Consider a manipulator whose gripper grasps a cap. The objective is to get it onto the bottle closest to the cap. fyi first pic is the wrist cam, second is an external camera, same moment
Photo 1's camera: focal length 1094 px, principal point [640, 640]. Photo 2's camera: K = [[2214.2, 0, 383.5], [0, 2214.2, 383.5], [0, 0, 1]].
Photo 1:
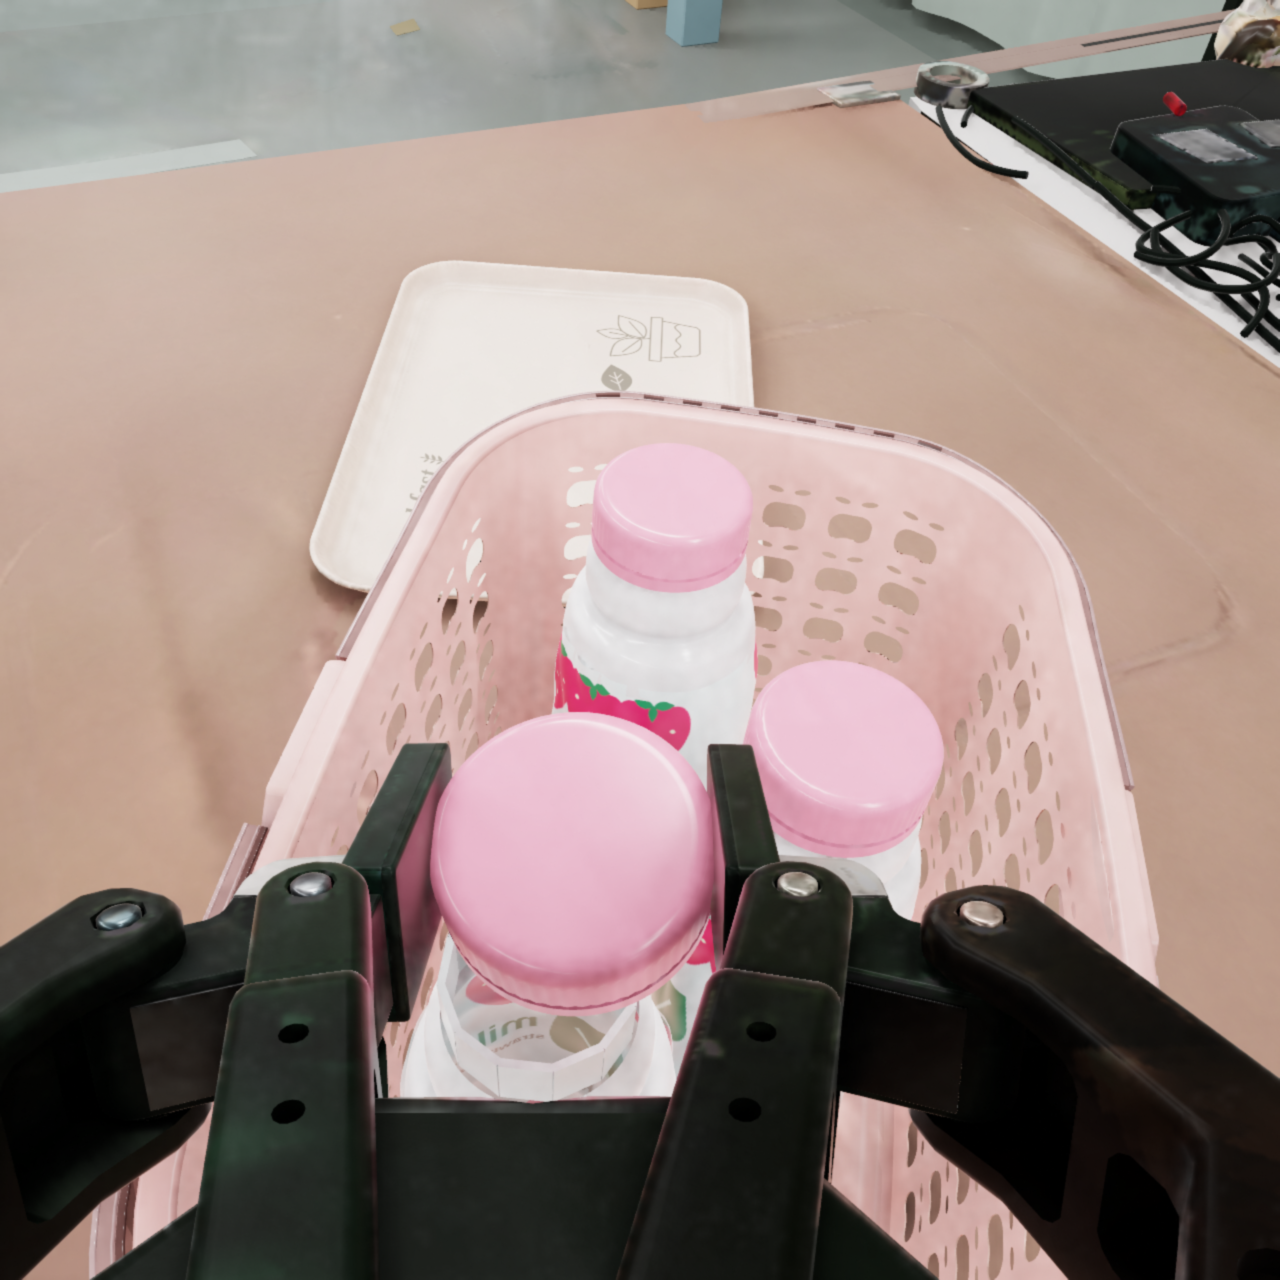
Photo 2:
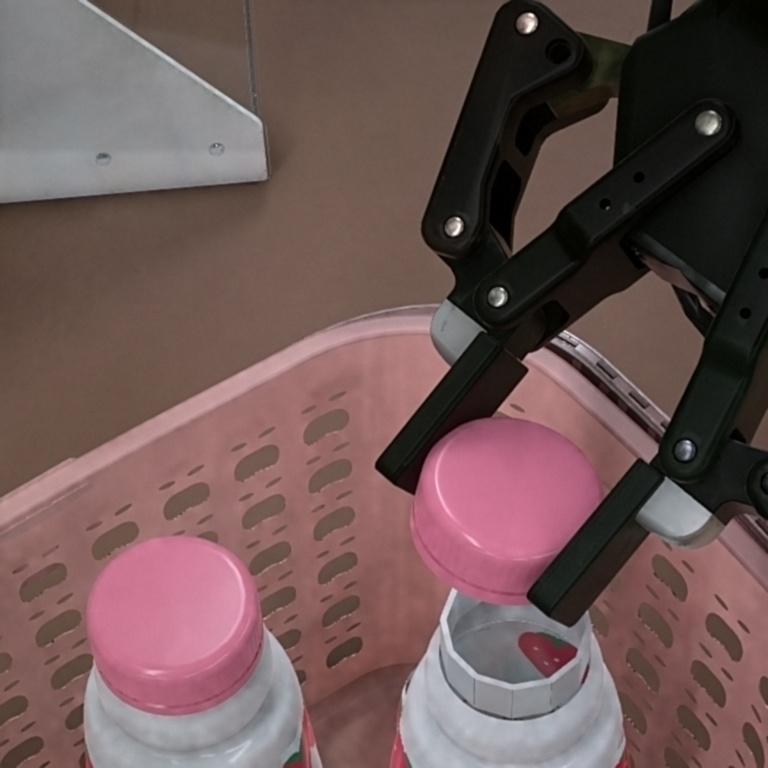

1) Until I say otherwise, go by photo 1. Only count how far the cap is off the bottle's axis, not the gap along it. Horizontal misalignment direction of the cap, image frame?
right
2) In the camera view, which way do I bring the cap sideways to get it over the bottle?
To the left
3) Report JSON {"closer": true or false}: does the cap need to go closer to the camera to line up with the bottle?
{"closer": false}
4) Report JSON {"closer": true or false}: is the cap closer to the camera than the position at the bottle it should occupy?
{"closer": true}
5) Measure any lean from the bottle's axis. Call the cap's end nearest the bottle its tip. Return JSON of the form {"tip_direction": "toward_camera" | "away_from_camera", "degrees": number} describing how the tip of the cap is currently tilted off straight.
{"tip_direction": "away_from_camera", "degrees": 9.9}
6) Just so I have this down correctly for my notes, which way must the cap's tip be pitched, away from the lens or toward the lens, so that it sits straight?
Toward
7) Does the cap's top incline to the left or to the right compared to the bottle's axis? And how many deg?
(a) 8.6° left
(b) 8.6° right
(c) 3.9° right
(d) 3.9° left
d
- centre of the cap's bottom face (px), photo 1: [578, 876]
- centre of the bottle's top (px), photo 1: [539, 970]
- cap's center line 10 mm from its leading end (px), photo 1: [575, 851]
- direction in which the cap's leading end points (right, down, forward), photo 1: [0.00, 0.54, 0.84]
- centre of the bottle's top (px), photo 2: [516, 623]
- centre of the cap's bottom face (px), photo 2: [501, 529]
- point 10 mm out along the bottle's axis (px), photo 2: [517, 600]
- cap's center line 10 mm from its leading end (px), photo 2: [509, 501]
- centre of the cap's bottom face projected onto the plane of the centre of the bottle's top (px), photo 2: [498, 605]
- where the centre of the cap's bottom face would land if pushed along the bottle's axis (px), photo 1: [575, 974]
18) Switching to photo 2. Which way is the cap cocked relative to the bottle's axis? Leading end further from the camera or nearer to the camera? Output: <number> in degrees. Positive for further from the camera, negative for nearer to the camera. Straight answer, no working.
-5.3
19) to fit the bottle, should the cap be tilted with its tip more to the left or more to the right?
right
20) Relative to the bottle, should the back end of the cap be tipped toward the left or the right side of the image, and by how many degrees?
Toward the left side, 9.2 degrees
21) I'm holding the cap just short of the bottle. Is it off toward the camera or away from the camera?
It's off away from the camera.
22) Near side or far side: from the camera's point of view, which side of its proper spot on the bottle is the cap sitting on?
Far side
